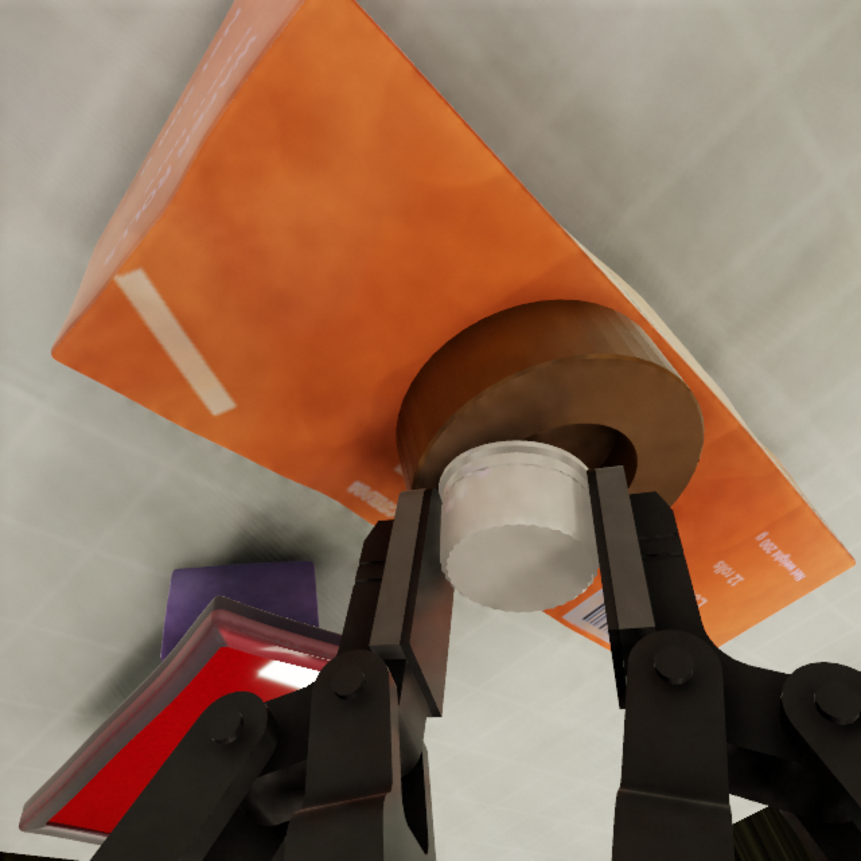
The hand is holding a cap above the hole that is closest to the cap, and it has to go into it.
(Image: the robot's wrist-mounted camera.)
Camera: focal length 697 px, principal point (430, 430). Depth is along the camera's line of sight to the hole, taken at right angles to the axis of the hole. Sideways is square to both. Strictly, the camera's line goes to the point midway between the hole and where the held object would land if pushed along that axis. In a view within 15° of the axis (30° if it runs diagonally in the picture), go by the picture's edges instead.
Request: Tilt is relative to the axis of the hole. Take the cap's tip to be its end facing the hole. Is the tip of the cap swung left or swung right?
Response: It's swung right.

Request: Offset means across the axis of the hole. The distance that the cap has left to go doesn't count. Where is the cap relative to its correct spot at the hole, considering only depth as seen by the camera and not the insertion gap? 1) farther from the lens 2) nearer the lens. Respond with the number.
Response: 2

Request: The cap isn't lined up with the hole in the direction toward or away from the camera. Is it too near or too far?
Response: Too near

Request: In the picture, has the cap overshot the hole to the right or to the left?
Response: It has overshot to the left.

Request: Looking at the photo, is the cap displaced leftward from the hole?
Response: Yes
